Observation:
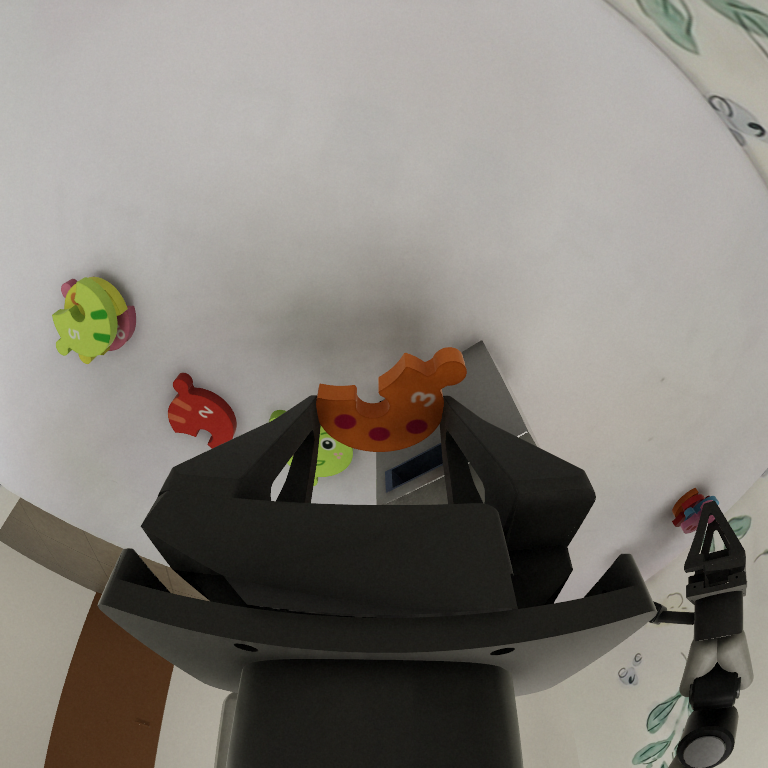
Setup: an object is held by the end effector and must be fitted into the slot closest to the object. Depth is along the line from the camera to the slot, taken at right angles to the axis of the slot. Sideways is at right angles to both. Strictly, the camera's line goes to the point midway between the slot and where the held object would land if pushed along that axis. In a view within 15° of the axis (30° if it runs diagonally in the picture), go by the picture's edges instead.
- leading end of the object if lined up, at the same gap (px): [414, 437]
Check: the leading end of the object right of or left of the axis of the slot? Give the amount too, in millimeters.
left, 0.3 mm
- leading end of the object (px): [413, 437]
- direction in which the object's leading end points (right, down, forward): [0.58, 0.60, 0.56]
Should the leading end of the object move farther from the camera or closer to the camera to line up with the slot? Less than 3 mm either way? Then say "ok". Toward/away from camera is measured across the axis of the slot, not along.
ok
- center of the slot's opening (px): [433, 458]
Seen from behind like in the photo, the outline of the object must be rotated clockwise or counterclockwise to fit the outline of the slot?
counterclockwise
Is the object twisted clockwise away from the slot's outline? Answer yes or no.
Yes
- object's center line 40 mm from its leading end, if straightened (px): [355, 374]
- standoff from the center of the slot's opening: 16.1 mm
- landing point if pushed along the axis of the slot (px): [432, 458]
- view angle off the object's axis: 47°
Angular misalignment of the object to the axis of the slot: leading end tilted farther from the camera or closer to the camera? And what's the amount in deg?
farther, 6°
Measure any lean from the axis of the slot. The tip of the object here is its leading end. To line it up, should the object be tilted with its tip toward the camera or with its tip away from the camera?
Tilt it 6° with its tip toward the camera.
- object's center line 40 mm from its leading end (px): [355, 381]
